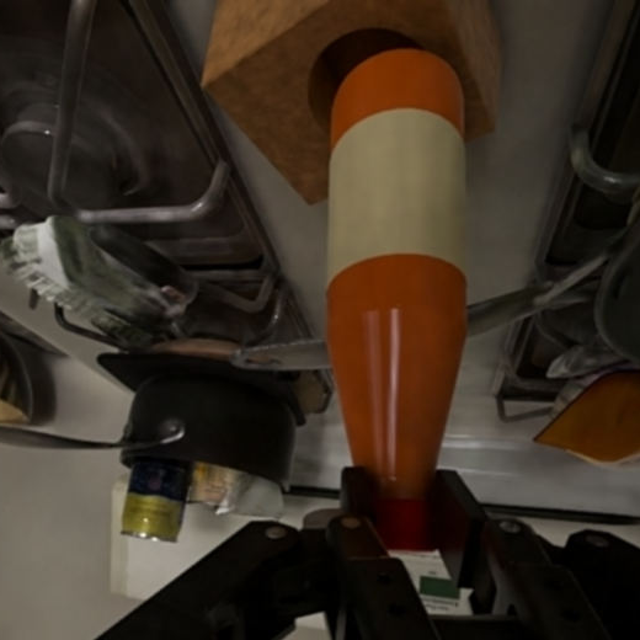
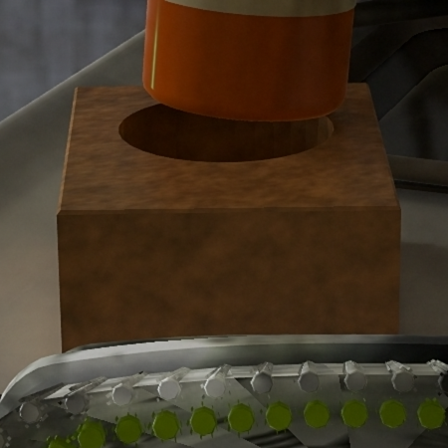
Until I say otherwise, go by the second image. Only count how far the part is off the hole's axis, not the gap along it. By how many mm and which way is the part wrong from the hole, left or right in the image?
4.1 mm right
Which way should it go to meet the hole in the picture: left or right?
Left
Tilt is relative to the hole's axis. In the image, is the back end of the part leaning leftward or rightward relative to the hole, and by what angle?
Rightward, 5°
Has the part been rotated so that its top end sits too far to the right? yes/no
yes
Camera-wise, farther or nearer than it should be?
Farther
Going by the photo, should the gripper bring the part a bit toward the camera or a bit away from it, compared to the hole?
A bit toward the camera, 8.2 mm.
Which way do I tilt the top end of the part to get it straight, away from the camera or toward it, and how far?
Toward the camera, 4 degrees
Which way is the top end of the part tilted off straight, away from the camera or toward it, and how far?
Away from the camera, 4 degrees
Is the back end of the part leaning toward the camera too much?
No
